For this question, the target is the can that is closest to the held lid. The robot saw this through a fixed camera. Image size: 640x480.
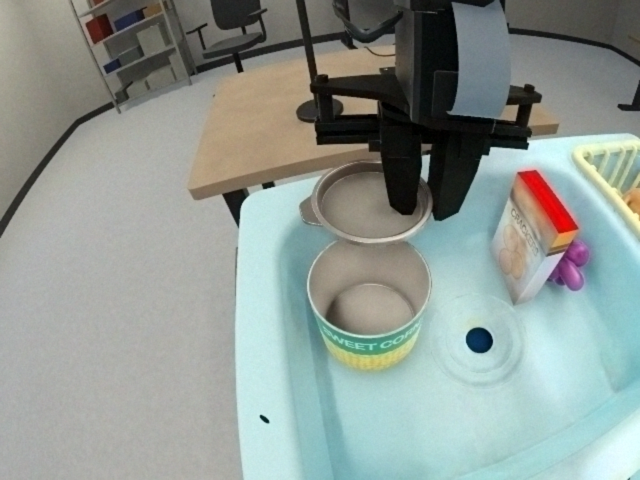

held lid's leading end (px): (372, 206)
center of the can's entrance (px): (369, 278)
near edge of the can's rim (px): (369, 335)
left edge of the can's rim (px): (309, 279)
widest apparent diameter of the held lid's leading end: 103 px
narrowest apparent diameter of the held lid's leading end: 74 px
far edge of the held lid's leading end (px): (370, 173)
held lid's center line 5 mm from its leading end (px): (372, 200)
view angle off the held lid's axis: 45°
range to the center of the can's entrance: 14.8 cm
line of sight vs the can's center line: 32°
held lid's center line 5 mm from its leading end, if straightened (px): (371, 199)
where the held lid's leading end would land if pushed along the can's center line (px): (372, 220)

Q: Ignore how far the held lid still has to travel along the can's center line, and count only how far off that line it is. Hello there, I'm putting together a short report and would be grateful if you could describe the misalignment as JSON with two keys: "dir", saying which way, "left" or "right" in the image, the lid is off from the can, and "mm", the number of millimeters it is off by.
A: {"dir": "right", "mm": 2.7}

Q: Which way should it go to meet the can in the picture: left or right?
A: Left

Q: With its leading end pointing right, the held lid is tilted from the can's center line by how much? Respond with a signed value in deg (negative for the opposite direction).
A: -3

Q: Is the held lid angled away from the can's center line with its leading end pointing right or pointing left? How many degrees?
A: 3° left

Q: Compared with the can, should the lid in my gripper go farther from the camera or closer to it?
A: It should go closer to the camera.

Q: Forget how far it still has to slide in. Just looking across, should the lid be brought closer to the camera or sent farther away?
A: closer
